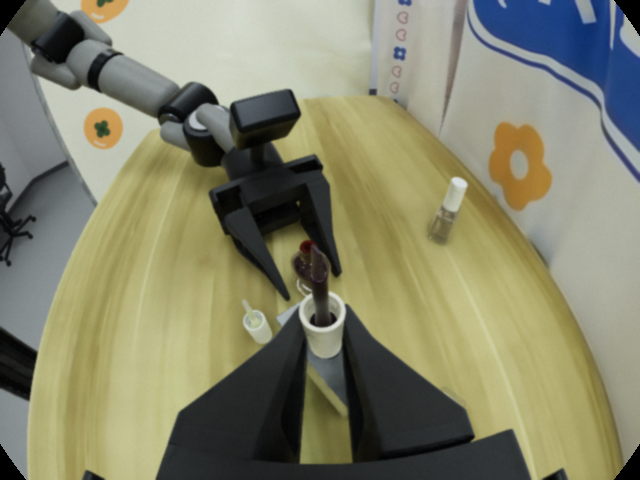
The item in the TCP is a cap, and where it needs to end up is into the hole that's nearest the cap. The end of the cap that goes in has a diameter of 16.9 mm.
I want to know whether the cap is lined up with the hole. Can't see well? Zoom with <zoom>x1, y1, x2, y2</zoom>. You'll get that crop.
<zoom>260, 280, 360, 380</zoom>
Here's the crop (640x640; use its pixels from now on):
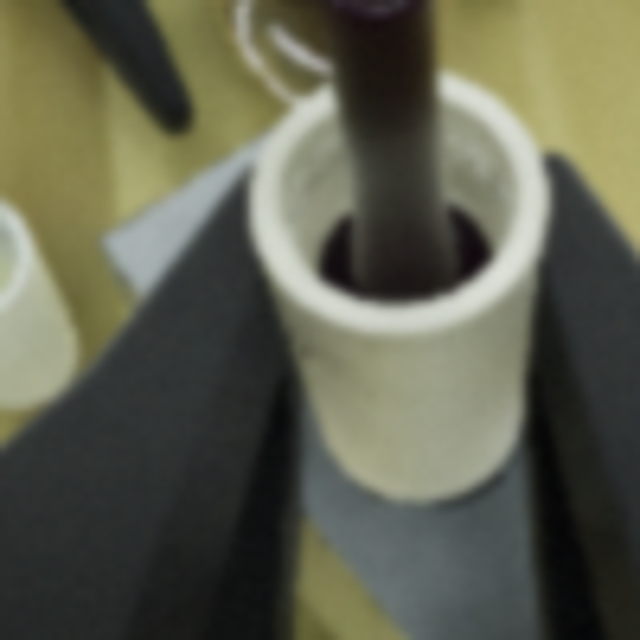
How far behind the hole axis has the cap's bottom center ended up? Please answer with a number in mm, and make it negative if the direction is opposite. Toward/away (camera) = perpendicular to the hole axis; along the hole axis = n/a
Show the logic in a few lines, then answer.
Bottom at (420, 407), hole at (426, 409)
Gap along the axis ≈ 6.0 mm
Pushed straight in, it lands at (421, 430)
Its miss has a component of 21.3 px toward the viewer
Scale that way ≈ 11.37 px/mm
Offset = 21.3 / 11.37 = 1.9 mm
=> -1.9
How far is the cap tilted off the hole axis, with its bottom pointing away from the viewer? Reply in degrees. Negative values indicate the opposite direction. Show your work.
If it were straight, the cap would be seen about 19° from end-on
It's seen about 17° from end-on
Its back end leans 19 - 17 = 2° toward the viewer, so its bottom points away from the viewer
=> 2
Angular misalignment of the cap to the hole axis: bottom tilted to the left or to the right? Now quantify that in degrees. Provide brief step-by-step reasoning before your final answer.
Bottom at (420, 407)
50 mm back along its center line: (390, 120)
If it were straight, that would be at (408, 98)
The difference has a component of 18.6 px to the left
At about 19.28 px/mm, that's 18.6 / 19.28 = 1.0 mm
Its back end leans asin(1.0 / 50) = 1° that way, so its bottom points to the right
=> 1° right
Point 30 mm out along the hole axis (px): (422, 264)
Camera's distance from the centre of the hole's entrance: 14.0 cm
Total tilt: 2°
